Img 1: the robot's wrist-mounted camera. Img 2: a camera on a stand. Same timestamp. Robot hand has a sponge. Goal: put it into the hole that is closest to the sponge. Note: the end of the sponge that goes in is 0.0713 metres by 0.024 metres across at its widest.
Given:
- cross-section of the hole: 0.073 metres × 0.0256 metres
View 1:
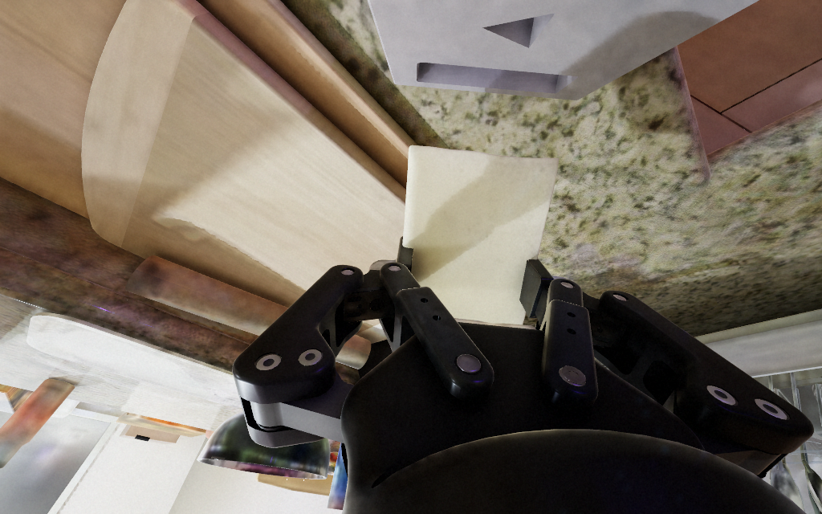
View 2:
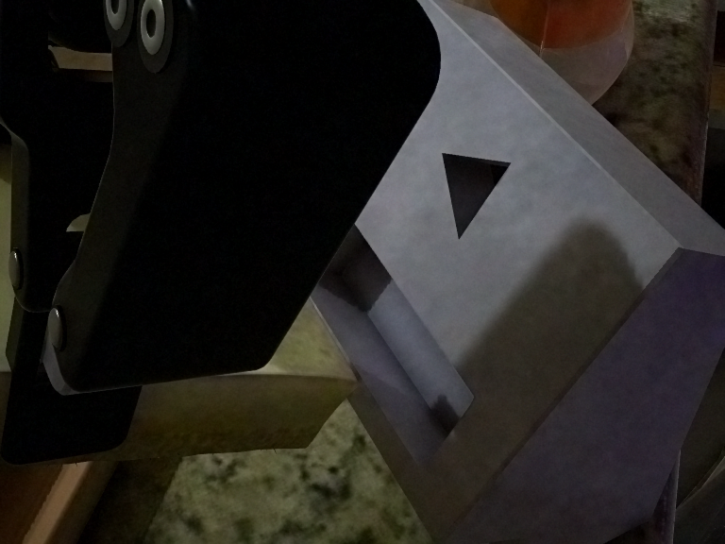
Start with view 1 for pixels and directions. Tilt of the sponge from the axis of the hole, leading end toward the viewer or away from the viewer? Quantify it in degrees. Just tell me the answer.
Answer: Toward, 1°
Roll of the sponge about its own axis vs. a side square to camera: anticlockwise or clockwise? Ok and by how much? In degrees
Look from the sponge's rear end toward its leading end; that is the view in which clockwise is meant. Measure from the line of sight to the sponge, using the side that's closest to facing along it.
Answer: Clockwise, 10°
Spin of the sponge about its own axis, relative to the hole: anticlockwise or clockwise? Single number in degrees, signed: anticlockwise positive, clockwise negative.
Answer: -1
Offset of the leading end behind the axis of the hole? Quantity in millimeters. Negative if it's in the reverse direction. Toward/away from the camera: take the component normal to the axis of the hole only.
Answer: -5
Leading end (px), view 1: x=480, y=153
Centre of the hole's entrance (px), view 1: x=491, y=79
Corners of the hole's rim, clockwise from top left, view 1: x=415, y=61, x=581, y=75, x=555, y=93, x=417, y=81
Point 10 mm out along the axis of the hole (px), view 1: x=487, y=101
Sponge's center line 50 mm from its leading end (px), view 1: x=466, y=250
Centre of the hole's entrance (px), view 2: x=375, y=326
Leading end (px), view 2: x=271, y=299
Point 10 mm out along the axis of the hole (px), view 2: x=345, y=324
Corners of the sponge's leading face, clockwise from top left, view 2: x=235, y=167, x=364, y=376, x=313, y=451, x=197, y=238
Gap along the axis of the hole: 34 mm
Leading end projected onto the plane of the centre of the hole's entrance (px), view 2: x=384, y=308
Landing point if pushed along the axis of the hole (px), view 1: x=491, y=75
